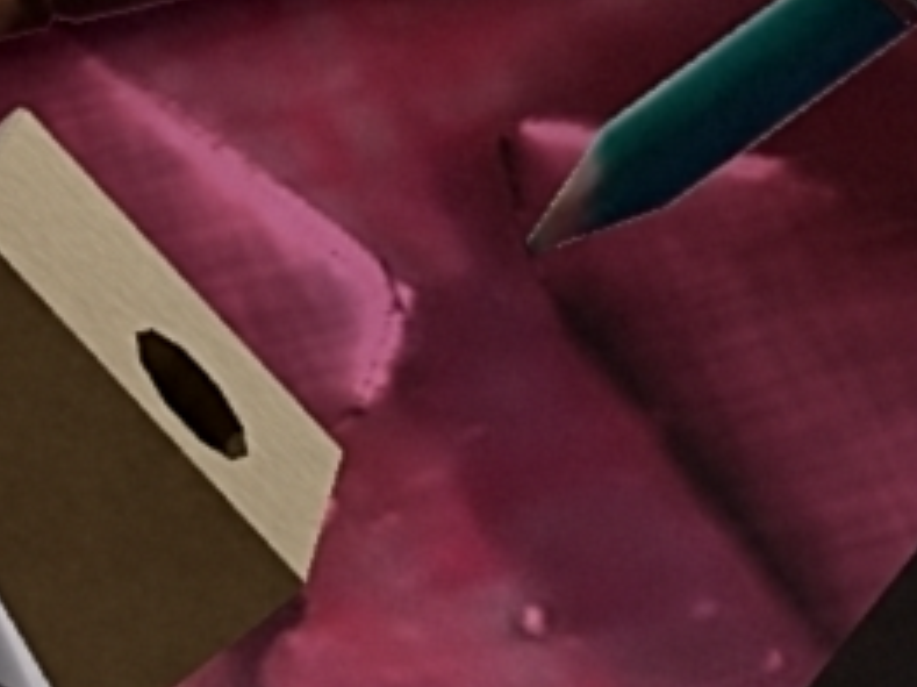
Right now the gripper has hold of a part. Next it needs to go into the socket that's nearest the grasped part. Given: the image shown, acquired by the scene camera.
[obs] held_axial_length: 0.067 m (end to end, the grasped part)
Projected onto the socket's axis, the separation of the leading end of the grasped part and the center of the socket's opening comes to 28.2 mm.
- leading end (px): [531, 247]
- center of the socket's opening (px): [191, 394]
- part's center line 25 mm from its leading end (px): [819, 39]
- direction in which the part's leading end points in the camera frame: [-0.72, 0.59, 0.35]
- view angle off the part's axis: 78°
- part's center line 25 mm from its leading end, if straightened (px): [807, 29]
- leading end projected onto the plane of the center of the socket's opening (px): [239, 477]
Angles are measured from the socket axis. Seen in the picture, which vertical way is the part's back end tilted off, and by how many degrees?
Down, 2°
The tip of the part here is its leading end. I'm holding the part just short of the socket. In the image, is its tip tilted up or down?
Up
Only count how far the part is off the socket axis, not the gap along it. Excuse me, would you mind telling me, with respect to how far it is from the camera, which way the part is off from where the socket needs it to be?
Too near the camera
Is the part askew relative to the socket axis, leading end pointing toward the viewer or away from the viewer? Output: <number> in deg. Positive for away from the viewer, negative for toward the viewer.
-2
